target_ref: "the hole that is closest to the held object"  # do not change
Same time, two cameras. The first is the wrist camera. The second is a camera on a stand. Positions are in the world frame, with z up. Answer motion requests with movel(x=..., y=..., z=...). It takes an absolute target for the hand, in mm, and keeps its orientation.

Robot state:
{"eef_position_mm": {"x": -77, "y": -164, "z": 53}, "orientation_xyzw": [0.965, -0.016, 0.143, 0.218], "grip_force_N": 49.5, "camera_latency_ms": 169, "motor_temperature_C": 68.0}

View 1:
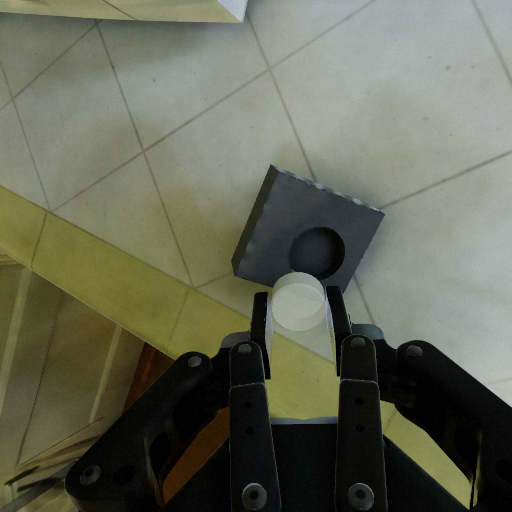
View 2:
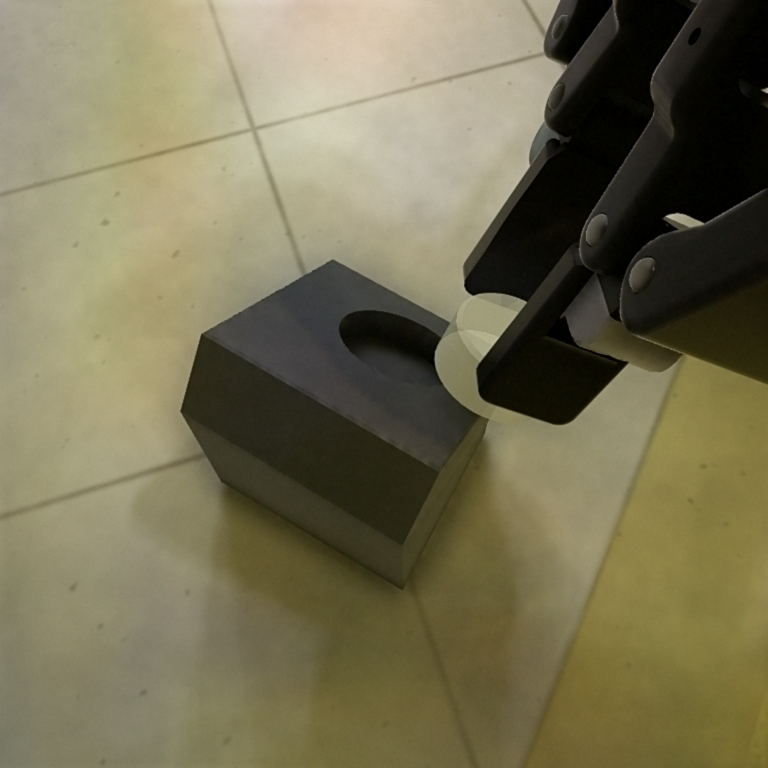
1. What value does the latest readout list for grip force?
49.5 N
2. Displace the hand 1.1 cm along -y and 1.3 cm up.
movel(x=-77, y=-175, z=66)
